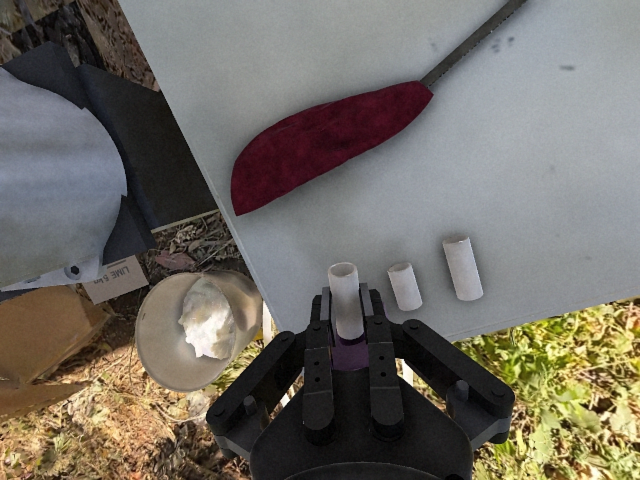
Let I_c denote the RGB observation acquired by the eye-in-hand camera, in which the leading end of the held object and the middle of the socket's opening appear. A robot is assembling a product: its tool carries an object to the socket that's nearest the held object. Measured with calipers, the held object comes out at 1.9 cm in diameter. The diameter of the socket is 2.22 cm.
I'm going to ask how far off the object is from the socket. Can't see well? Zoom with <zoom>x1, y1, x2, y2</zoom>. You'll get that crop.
<zoom>300, 240, 420, 360</zoom>
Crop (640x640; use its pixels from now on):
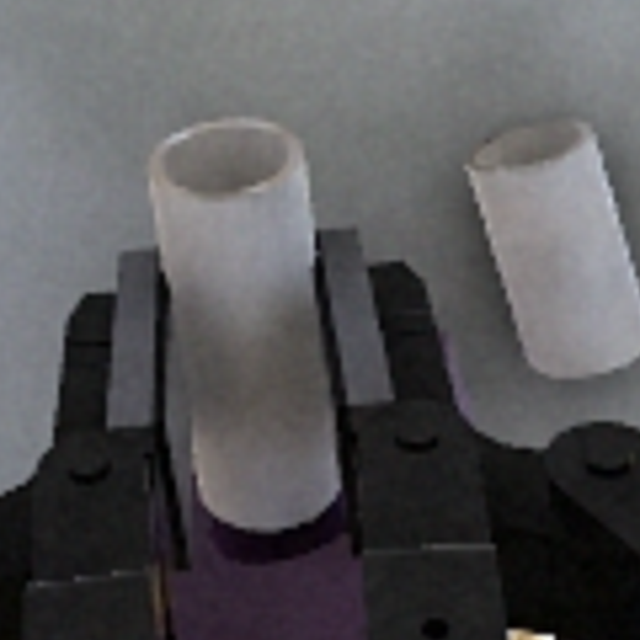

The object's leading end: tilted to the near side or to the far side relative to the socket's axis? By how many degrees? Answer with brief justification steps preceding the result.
If it were straight, the object would be seen about 62° from end-on
It's seen about 49° from end-on
Its back end leans 62 - 49 = 13° to the near side, so its leading end points to the far side
=> 13 degrees to the far side

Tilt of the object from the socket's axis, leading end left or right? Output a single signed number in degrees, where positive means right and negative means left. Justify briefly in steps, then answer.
Leading end at (269, 479)
50 mm back along its center line: (224, 158)
If it were straight, that would be at (152, 139)
The difference has a component of 61.1 px right
At about 7.99 px/mm, that's 61.1 / 7.99 = 7.6 mm
Its back end leans asin(7.6 / 50) = 9° that way, so its leading end points left
=> -9

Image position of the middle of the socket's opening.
(286, 514)

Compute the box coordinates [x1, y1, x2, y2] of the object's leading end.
[198, 432, 341, 530]

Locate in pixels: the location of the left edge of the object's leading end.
(199, 494)

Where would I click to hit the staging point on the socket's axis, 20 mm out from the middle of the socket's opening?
(241, 383)

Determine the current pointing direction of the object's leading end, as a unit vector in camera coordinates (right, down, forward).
[0.15, 0.90, 0.41]

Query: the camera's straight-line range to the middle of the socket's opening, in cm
23.4 cm

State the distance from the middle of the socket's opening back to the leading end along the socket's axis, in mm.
6.5

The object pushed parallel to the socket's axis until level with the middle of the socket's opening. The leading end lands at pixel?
(284, 521)

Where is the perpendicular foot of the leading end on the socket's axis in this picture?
(272, 472)
